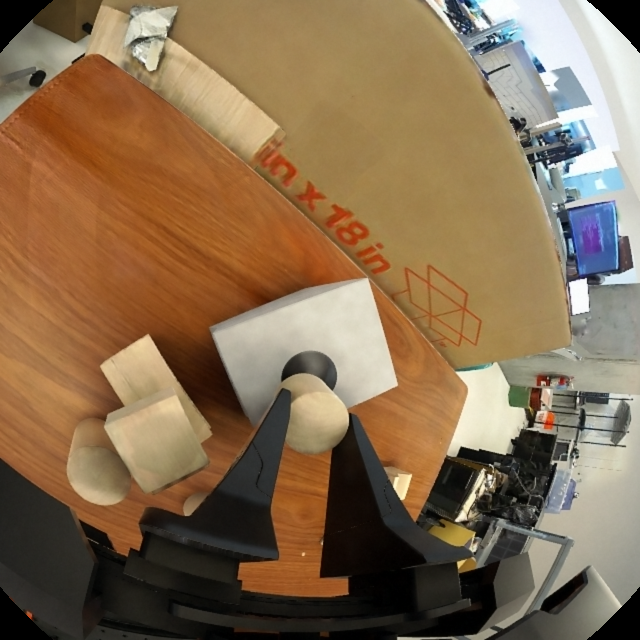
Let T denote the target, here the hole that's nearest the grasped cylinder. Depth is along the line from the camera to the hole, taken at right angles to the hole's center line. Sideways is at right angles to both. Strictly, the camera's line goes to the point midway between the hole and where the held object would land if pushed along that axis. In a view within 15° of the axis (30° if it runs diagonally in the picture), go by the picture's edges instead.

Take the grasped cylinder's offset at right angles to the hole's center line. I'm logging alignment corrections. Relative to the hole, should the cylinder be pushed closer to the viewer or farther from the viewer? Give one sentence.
It should be pushed closer to the viewer.

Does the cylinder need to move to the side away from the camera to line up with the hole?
No

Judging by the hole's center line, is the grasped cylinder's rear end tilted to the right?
yes

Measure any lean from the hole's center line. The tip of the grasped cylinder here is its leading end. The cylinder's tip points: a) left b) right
a

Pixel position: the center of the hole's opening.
(309, 378)

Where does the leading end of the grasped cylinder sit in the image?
(301, 400)

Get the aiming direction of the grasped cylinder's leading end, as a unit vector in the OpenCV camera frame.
[-0.26, -0.07, 0.96]

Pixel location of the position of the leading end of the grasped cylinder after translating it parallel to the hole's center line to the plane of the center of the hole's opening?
(299, 395)
